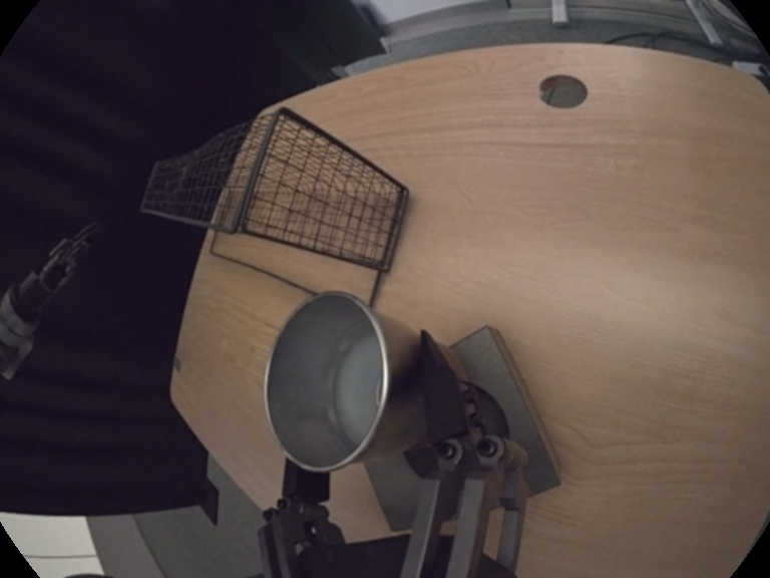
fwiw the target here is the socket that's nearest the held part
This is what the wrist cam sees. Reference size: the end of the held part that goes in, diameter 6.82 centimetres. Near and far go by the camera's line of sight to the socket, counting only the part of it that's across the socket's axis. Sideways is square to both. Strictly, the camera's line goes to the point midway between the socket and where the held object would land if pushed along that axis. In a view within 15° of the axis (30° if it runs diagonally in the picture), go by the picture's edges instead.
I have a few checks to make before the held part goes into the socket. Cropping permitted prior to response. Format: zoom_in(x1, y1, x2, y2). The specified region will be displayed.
zoom_in(240, 180, 600, 540)
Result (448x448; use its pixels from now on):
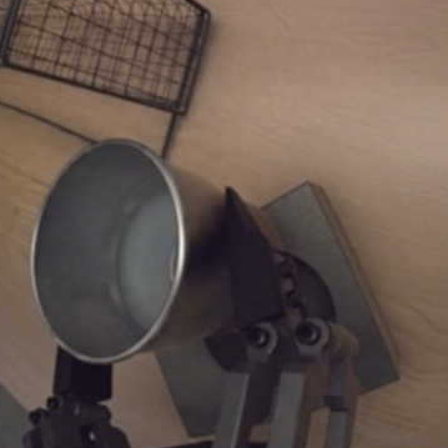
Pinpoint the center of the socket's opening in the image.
[263, 320]
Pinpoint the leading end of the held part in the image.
[221, 265]
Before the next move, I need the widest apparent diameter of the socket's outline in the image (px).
139 px
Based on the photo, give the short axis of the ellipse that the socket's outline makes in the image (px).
134 px
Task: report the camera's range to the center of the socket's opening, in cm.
19.8 cm
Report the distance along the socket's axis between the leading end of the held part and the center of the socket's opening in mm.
7 mm
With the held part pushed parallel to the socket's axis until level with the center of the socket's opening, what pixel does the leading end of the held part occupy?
[227, 264]
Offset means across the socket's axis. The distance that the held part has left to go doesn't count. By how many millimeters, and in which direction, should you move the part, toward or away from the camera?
8 mm toward the camera
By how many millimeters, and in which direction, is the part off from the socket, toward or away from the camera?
8 mm away from the camera
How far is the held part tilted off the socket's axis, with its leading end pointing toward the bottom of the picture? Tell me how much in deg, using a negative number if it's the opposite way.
9
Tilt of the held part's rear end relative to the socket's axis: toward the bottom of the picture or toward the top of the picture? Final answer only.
Up
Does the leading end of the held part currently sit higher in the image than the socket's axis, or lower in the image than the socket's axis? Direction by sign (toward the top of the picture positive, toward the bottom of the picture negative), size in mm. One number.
34
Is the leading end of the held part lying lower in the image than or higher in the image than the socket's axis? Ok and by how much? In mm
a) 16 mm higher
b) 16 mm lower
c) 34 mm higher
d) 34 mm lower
c
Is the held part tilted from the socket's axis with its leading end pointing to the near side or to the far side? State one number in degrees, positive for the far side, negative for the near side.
-3
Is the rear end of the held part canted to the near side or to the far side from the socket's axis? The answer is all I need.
Far side
